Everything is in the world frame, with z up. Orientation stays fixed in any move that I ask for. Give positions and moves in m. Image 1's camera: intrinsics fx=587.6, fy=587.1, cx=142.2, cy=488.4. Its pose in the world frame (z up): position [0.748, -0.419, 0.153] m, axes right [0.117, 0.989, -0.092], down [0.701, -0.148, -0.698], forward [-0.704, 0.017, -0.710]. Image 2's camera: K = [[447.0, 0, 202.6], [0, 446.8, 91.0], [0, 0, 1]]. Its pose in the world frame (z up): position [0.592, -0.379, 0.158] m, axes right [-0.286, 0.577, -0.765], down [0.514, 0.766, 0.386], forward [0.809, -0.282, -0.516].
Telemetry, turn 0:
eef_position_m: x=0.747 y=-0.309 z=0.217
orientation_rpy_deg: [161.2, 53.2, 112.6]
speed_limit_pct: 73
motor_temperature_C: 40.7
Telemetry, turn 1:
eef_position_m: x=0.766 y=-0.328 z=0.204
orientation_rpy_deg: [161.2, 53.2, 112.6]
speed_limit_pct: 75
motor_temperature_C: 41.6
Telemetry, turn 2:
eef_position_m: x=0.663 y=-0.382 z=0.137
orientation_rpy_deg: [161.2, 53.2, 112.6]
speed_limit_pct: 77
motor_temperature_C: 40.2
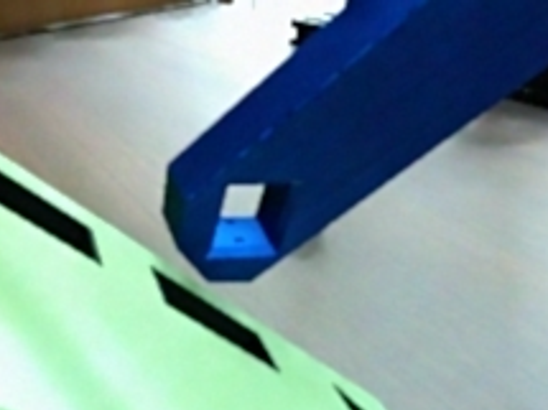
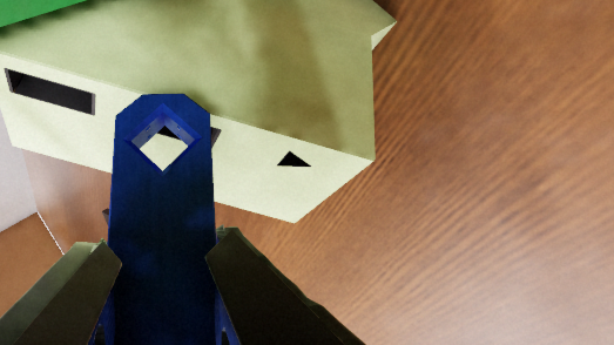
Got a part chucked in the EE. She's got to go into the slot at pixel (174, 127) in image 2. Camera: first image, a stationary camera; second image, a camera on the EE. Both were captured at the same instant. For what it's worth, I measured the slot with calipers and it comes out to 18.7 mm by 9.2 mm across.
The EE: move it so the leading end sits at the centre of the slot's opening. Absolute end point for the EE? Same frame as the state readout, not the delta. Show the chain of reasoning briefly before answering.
Now at x=0.663 y=-0.382 z=0.137
Move by x=0.012 y=0.002 z=-0.005
x: 0.663 + 0.012 = 0.675
y: -0.382 + 0.002 = -0.380
z: 0.137 - 0.005 = 0.132
Answer: x=0.675 y=-0.380 z=0.132

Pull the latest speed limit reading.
77%

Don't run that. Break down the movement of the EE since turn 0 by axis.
x=-0.084 y=-0.073 z=-0.080
